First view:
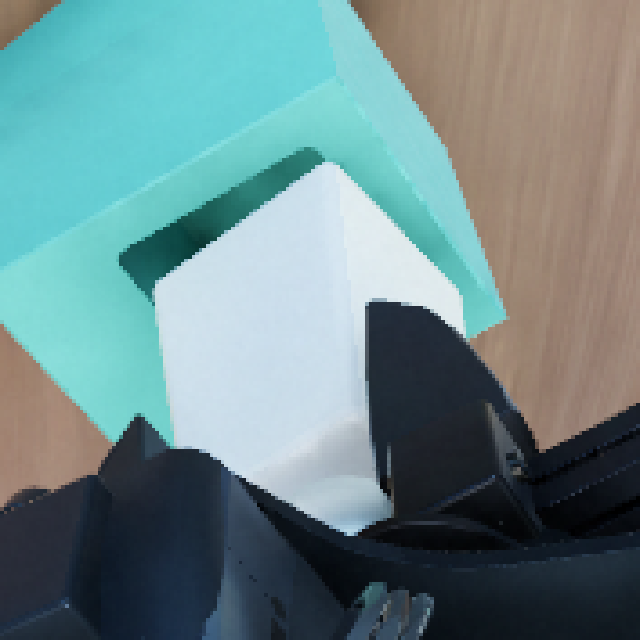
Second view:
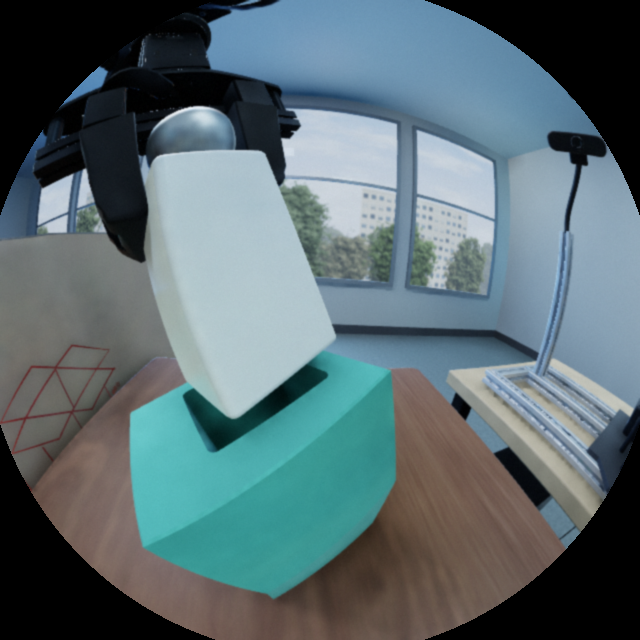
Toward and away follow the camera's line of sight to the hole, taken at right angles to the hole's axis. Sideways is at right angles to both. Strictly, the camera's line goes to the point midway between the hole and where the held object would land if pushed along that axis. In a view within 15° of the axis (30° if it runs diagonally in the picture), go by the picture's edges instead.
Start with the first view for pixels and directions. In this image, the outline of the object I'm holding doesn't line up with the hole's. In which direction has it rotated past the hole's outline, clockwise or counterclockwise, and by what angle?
Counterclockwise, 7.8°.
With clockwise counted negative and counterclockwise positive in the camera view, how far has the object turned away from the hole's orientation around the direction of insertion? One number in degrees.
+7.8°
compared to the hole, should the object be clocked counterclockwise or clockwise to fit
clockwise
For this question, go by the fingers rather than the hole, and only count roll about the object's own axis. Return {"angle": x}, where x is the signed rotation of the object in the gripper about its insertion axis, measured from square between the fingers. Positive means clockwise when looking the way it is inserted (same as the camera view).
{"angle": -9.1}
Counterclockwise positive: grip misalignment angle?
+9.1°
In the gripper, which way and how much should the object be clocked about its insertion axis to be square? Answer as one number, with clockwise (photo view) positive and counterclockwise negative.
9.1°
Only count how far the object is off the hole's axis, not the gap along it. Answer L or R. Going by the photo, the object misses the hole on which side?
R
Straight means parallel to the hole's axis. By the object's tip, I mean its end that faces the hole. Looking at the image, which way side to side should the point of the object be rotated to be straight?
Left
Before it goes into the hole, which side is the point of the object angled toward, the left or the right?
It's angled toward the right.
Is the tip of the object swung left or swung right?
It's swung right.
